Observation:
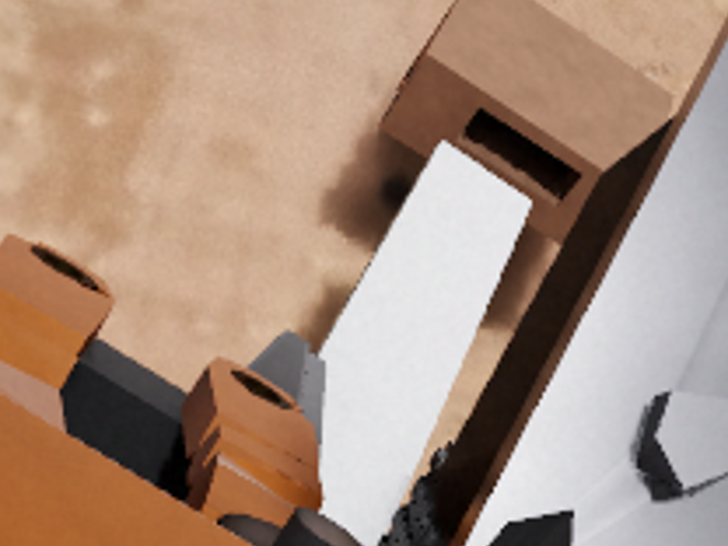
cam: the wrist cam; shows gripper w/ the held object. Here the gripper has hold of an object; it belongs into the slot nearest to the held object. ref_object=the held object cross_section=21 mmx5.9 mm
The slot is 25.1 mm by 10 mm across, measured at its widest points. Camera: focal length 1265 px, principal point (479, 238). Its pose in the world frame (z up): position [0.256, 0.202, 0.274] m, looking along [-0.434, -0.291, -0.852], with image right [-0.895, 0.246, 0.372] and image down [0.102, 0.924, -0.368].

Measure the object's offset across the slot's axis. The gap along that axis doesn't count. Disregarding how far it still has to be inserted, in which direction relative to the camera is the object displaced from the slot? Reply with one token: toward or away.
toward
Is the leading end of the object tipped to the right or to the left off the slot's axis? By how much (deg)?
right, 1.8 deg
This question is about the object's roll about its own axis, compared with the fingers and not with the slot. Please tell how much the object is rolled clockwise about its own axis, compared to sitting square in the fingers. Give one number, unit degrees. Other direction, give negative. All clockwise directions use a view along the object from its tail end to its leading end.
0.3
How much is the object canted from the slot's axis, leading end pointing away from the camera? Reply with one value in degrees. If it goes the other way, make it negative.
-3.3
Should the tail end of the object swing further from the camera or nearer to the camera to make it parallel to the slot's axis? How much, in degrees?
nearer, 3.3 deg
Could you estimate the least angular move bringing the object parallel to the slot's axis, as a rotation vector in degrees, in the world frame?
[2, -3, 1]
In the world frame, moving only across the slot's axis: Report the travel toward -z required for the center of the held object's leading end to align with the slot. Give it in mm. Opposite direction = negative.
1
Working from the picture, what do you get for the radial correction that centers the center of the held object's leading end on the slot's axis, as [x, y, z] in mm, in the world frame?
[-4.0, 3.9, -0.6]
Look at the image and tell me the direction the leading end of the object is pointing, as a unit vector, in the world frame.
[-0.64, -0.69, -0.33]
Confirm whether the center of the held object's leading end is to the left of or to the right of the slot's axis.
left
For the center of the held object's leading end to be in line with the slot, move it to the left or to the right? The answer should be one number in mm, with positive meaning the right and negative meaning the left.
5
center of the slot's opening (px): (519, 157)
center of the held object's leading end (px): (480, 180)
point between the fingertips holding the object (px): (347, 461)
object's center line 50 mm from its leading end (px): (394, 350)
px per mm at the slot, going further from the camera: 4.1
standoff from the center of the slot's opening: 16 mm
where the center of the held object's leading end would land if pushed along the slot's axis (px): (497, 140)
